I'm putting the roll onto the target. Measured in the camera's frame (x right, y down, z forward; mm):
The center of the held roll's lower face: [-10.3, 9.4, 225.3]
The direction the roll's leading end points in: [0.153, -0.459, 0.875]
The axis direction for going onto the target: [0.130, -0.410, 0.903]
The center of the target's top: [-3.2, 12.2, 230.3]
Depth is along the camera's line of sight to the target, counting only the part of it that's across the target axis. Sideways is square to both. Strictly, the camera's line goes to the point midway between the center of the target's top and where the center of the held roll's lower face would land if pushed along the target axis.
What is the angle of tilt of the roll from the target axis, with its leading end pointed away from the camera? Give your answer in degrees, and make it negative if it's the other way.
-3
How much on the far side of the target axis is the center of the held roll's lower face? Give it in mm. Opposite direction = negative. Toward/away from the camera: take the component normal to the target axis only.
-2.4
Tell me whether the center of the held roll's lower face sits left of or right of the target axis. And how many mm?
7.7 mm left
